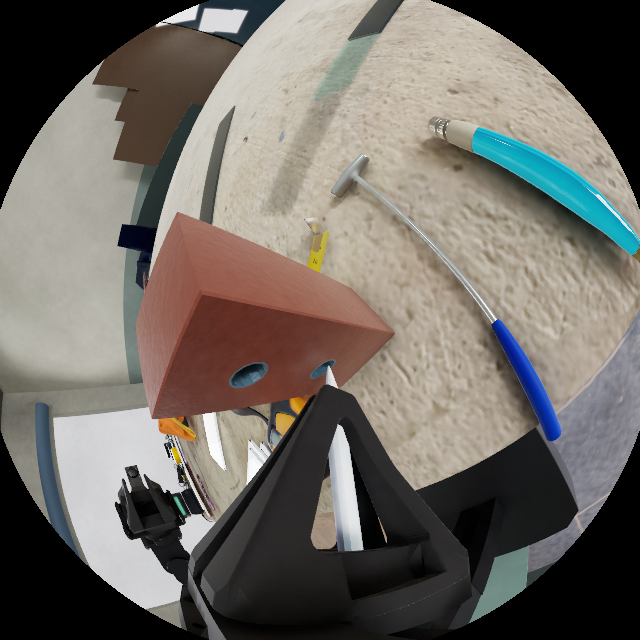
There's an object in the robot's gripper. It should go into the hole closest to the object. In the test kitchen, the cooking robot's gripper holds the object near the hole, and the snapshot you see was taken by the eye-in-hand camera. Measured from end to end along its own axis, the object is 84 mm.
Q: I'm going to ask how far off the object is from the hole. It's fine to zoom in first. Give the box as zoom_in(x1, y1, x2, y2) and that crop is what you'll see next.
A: zoom_in(270, 300, 370, 400)
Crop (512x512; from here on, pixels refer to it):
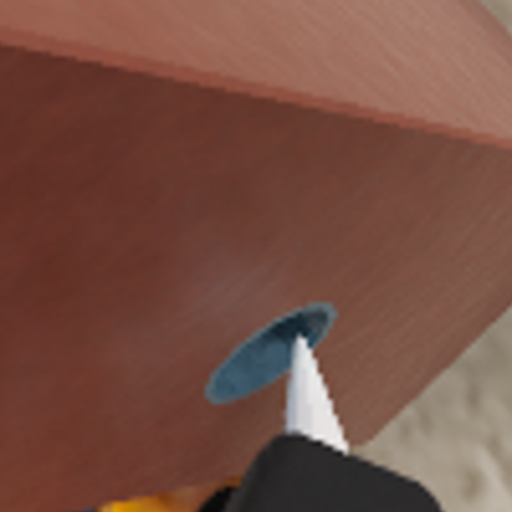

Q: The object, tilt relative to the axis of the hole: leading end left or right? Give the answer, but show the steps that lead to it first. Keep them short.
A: Leading end at (300, 340)
10 mm back along its center line: (311, 432)
If it were straight, that would be at (366, 428)
The difference has a component of 46.3 px left
At about 11.93 px/mm, that's 46.3 / 11.93 = 3.9 mm
Its back end leans asin(3.9 / 10) = 23° that way, so its leading end points right
Answer: right

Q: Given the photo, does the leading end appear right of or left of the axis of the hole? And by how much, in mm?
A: right, 2.8 mm

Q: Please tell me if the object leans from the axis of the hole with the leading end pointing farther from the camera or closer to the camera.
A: farther

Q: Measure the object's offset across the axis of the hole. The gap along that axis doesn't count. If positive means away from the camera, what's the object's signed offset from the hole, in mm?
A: -2.2 mm

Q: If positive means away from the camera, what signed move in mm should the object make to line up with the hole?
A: +2.2 mm
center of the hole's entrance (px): (271, 354)
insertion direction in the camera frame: [-0.55, -0.68, 0.48]
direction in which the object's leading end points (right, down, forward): [-0.07, -0.63, 0.77]
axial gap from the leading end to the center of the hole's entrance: 1.3 mm
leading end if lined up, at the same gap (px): (279, 365)
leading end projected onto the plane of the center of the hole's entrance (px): (292, 329)
